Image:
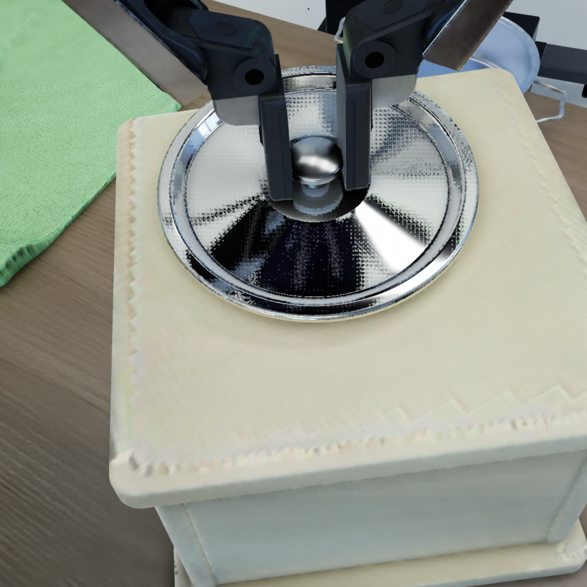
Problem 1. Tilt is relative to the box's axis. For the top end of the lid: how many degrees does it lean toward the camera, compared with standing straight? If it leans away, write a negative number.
+7°
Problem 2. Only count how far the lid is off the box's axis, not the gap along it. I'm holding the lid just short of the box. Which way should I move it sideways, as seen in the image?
Right.
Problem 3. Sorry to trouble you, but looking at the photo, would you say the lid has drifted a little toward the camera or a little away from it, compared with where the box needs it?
away
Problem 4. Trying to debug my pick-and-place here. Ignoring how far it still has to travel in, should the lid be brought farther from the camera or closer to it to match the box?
Closer
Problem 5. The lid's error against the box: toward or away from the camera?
Away
